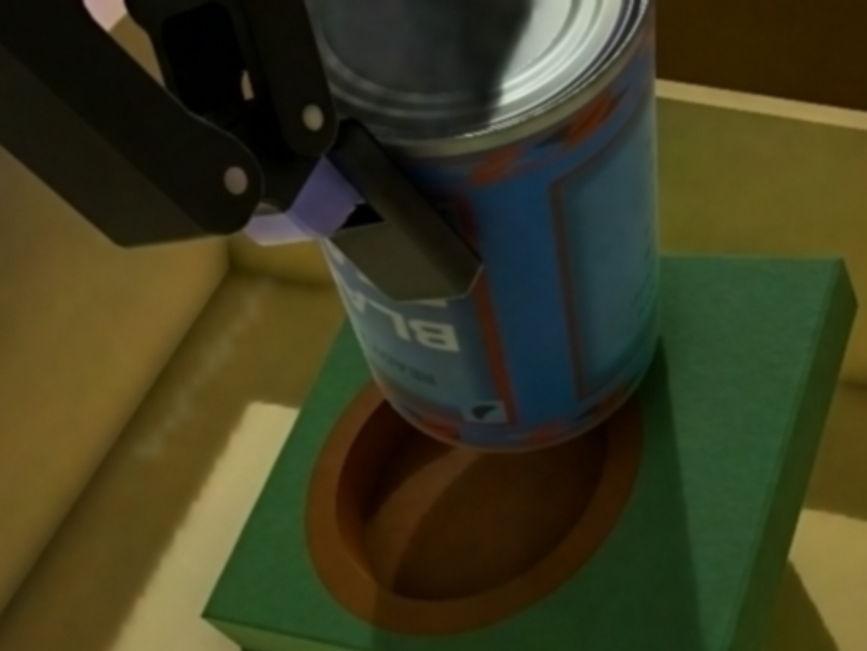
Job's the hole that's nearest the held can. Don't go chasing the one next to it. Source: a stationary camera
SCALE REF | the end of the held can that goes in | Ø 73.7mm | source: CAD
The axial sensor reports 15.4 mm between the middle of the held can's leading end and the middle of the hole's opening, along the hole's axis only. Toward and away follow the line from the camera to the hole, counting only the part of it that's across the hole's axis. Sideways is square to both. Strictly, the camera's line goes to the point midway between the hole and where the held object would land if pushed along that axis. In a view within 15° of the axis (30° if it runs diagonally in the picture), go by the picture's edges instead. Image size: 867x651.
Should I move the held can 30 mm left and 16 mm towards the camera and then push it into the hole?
Not yet. Swing the held can's tail end 11 deg left and 15 deg away from the camera, pivoting on its leading end. Then make that move, and slide it straight in.
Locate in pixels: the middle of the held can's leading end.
(511, 322)
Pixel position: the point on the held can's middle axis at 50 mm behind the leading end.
(486, 199)
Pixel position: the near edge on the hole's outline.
(534, 565)
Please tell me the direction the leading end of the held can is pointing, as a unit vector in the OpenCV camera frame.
[0.10, 0.47, 0.87]
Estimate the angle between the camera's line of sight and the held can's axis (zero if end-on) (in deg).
33 deg
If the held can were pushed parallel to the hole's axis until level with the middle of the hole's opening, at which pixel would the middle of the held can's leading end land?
(534, 357)
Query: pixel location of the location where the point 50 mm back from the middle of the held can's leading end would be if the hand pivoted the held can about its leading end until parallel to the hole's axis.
(423, 188)
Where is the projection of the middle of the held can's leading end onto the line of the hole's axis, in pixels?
(440, 432)
